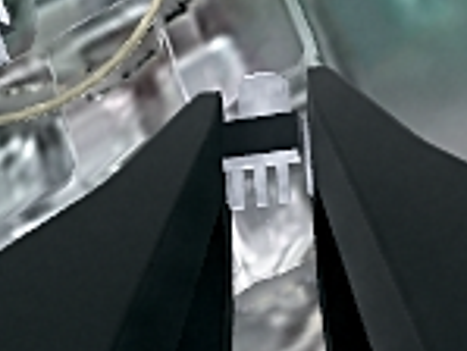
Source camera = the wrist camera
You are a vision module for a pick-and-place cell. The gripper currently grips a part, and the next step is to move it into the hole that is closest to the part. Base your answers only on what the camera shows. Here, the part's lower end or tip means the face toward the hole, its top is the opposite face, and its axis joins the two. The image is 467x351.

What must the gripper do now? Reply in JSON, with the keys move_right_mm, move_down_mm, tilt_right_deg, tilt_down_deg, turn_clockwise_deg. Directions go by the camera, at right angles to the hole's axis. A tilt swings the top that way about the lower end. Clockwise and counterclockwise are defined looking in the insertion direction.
{"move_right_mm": -1.0, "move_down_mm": -1.3, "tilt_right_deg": -1, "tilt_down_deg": 1, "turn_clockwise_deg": 0}
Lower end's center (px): (277, 158)
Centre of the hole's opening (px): (289, 169)
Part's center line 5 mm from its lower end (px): (266, 146)
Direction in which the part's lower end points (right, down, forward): [0.24, 0.29, 0.93]
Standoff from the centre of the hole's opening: 0.0105 m
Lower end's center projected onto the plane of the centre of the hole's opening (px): (296, 177)
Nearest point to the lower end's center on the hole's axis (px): (269, 149)
